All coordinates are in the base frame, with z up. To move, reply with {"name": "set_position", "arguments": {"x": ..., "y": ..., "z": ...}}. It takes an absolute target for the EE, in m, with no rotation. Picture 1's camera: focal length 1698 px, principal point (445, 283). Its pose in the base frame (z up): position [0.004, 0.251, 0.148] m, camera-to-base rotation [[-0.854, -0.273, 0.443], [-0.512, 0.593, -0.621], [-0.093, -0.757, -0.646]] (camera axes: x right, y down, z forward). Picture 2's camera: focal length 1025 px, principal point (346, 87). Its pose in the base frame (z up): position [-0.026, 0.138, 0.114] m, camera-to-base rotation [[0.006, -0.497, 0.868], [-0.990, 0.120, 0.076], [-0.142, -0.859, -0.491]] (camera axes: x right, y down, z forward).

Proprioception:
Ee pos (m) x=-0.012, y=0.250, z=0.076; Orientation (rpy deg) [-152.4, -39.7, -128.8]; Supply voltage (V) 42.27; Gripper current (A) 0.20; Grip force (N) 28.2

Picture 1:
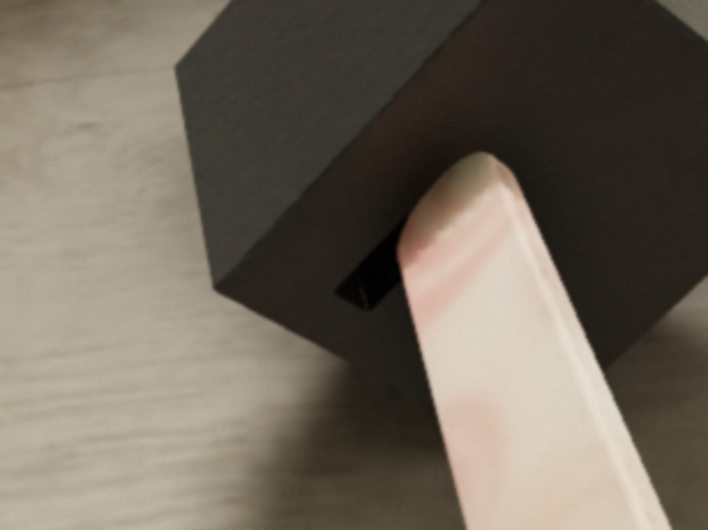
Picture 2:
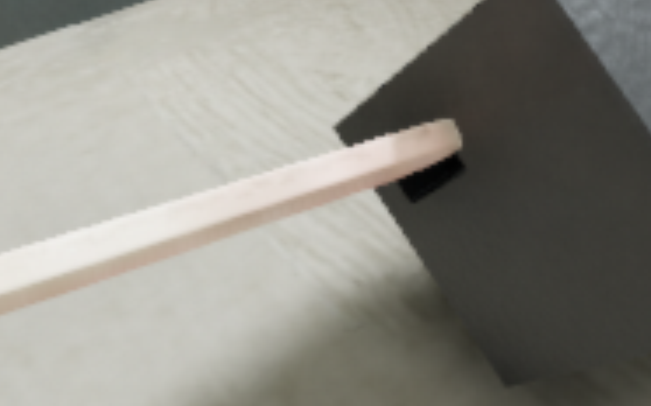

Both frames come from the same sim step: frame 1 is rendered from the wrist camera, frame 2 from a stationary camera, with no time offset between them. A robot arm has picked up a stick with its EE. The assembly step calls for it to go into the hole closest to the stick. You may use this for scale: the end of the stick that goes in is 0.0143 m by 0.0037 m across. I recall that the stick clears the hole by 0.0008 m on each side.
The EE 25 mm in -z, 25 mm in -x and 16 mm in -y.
{"name": "set_position", "arguments": {"x": -0.037, "y": 0.234, "z": 0.051}}
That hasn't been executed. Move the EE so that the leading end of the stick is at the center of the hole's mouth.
{"name": "set_position", "arguments": {"x": -0.007, "y": 0.253, "z": 0.068}}
